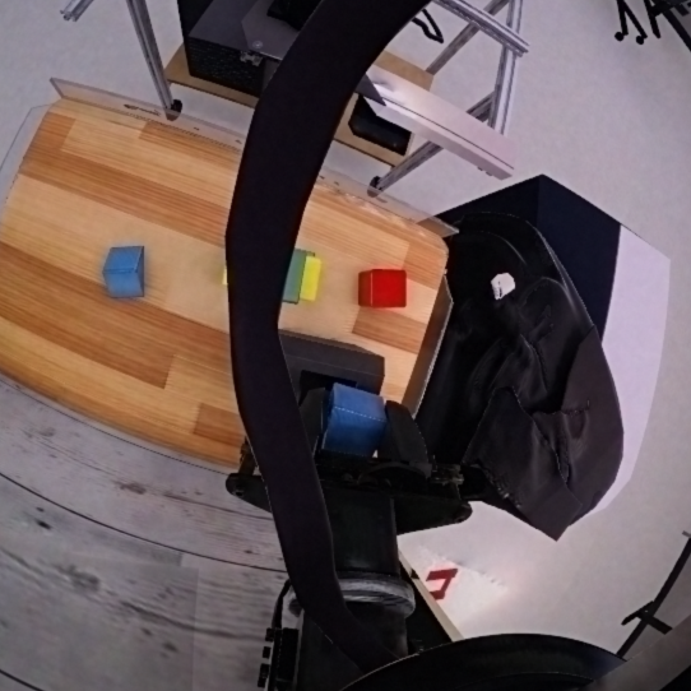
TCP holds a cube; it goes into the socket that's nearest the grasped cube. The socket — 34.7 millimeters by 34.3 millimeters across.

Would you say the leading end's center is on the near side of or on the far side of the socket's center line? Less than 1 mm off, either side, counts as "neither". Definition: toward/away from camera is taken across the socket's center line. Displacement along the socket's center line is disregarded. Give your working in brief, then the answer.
Leading end at (350, 410), socket at (325, 398)
Gap along the axis ≈ 15.1 mm
Pushed straight in, it lands at (352, 396)
Its miss has a component of 8.0 px to the near side
Scale that way ≈ 1.34 px/mm
Offset = 8.0 / 1.34 = 6.0 mm
Final answer: near side
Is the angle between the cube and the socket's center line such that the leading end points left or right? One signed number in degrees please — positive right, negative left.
-4
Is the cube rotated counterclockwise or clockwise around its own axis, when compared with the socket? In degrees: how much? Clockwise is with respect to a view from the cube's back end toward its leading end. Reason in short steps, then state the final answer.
Across its leading end, its midline runs from (326, 403) to (374, 417)
Matched to the socket, that would run from (325, 405) to (375, 414)
So it's rolled about 8° clockwise
Final answer: clockwise, 8 degrees
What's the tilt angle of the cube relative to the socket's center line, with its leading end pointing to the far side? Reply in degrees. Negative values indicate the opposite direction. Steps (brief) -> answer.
If it were straight, the cube would be seen about 36° from end-on
It's seen about 27° from end-on
Its back end leans 36 - 27 = 9° to the near side, so its leading end points to the far side
Final answer: 9
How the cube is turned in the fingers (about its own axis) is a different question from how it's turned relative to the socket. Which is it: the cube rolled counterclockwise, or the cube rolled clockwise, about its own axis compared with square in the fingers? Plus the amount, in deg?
clockwise, 9 degrees
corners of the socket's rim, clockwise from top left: (301, 369), (358, 382), (347, 425), (294, 413)
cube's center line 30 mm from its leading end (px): (352, 437)
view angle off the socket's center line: 35 degrees
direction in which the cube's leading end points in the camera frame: [-0.01, -0.16, 0.99]
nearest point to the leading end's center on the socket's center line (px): (321, 412)
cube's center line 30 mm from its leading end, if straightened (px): (345, 444)
